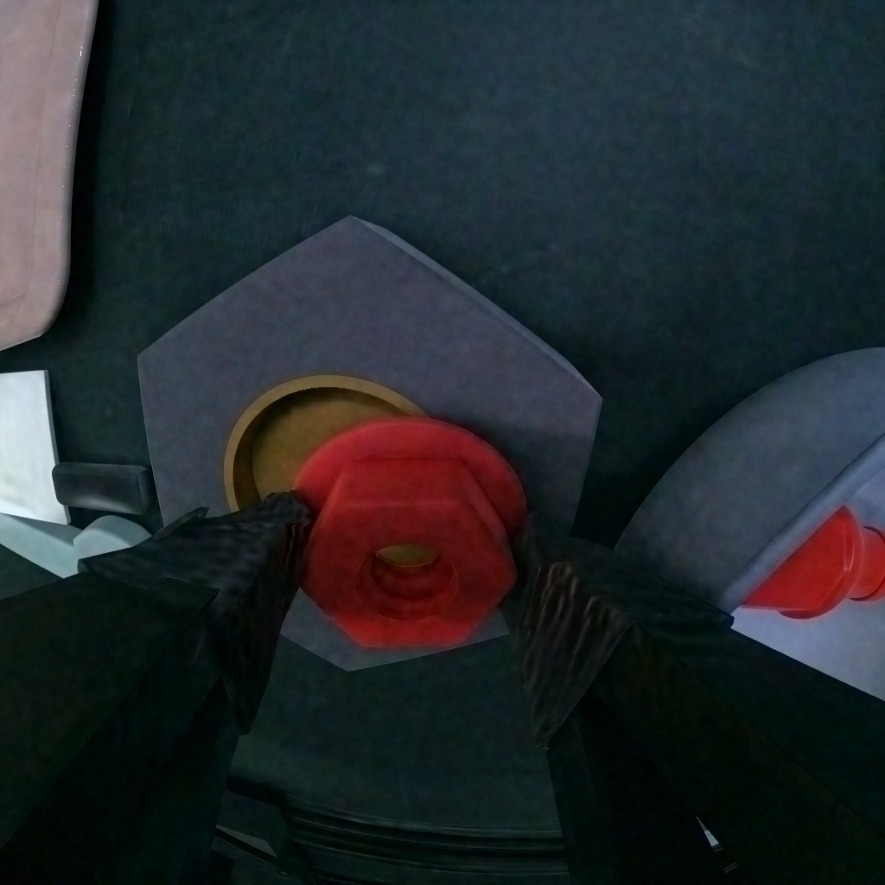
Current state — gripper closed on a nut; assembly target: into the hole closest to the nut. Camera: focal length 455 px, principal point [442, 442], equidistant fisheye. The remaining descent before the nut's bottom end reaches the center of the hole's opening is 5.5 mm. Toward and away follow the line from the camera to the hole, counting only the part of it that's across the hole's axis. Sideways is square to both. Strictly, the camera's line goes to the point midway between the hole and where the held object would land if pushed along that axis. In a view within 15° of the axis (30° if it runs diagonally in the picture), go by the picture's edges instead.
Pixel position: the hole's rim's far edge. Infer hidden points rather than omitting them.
[312, 584]

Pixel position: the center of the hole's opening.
[339, 503]

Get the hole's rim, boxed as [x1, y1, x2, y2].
[233, 387, 458, 593]

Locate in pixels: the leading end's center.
[407, 526]

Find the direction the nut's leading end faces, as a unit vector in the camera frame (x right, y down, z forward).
[-0.05, -0.42, 0.91]

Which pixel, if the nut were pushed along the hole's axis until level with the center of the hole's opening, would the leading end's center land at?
[412, 506]

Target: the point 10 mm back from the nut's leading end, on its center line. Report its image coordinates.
[407, 571]

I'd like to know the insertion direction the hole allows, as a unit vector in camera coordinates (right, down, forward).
[0.07, -0.38, 0.92]
